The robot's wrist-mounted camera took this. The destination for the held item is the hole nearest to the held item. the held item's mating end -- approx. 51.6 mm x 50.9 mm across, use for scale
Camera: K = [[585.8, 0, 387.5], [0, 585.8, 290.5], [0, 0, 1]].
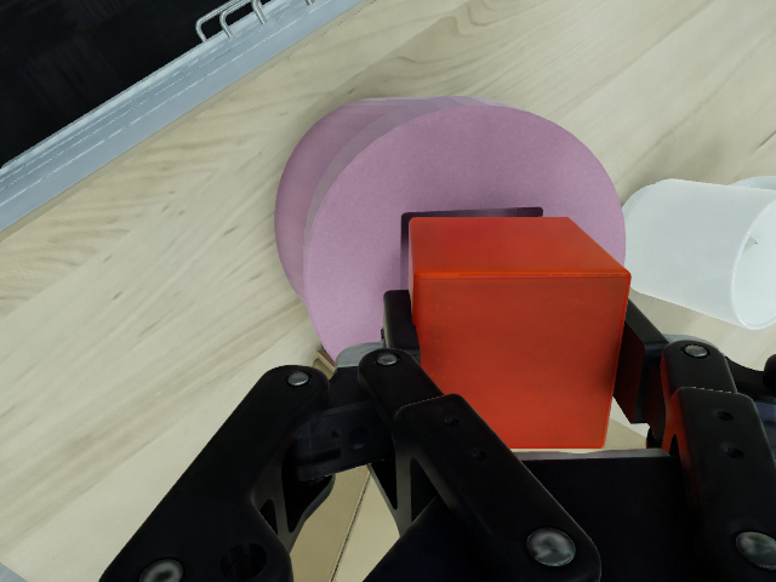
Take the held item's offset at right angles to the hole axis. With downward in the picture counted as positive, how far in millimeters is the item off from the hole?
-7 mm

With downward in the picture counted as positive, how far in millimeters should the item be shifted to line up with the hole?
+7 mm

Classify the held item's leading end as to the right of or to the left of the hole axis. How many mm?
3 mm left

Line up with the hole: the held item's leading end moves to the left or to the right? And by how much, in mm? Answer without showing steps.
3 mm right

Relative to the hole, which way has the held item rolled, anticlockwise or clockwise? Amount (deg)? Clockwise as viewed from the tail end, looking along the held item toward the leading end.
0 degrees

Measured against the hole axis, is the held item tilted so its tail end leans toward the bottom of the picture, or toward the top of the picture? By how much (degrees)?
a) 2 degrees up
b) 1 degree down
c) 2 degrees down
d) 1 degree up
a

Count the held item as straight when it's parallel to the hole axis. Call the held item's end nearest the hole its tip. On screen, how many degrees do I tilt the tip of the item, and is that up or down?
2°, up

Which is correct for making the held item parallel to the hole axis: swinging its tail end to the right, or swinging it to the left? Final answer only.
right

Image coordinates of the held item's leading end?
[485, 290]

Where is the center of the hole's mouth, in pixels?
[469, 276]

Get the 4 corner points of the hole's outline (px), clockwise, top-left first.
[400, 212], [543, 206], [530, 333], [399, 341]

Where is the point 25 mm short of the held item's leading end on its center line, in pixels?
[496, 322]

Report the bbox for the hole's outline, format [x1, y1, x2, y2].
[399, 206, 543, 341]

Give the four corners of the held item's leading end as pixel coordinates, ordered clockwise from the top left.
[408, 216], [571, 215], [555, 358], [407, 358]

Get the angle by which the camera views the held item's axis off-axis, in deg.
23

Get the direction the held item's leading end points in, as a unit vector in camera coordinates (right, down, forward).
[0.02, -0.37, 0.93]

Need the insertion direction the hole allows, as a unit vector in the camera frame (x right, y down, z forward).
[-0.13, -0.40, 0.91]

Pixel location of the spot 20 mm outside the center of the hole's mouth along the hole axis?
[483, 298]

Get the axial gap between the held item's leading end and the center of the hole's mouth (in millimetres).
29

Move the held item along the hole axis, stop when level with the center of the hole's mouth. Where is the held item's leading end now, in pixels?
[463, 259]

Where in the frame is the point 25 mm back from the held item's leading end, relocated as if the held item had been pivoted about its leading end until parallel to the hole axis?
[508, 325]
